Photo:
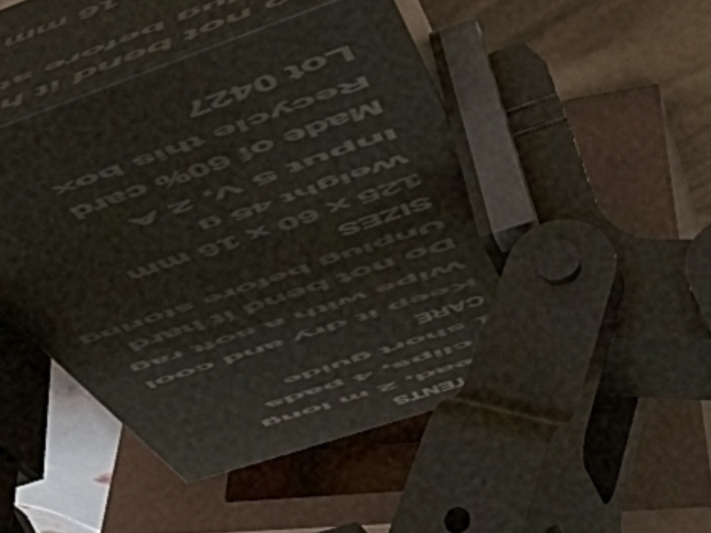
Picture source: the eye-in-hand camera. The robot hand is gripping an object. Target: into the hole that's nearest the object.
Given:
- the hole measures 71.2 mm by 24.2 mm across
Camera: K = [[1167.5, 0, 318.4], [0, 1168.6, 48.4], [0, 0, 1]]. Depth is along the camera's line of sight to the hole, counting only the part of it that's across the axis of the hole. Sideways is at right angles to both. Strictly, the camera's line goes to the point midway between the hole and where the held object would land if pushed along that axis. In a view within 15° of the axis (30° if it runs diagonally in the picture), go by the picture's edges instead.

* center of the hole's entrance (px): (404, 426)
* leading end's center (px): (363, 371)
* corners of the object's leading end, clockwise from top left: (183, 371), (537, 259), (570, 370), (186, 485)
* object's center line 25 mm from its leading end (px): (310, 298)
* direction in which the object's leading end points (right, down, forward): [0.37, 0.65, 0.66]
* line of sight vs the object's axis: 35 deg
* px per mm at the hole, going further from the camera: 4.9
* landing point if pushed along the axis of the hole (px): (399, 417)
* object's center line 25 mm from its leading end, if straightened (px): (309, 302)
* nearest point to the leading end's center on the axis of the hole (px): (368, 380)
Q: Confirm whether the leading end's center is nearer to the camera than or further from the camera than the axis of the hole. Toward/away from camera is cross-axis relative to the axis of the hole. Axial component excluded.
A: further
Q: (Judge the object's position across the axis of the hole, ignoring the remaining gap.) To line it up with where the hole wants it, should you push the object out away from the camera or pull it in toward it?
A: Pull in
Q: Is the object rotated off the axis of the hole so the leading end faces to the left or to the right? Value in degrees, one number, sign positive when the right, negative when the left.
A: -1
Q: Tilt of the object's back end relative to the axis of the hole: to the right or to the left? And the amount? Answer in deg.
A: 1 deg right
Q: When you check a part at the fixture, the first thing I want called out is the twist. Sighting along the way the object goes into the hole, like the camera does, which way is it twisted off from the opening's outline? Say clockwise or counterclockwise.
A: counterclockwise
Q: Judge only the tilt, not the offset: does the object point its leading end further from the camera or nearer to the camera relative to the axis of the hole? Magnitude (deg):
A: 1 deg nearer
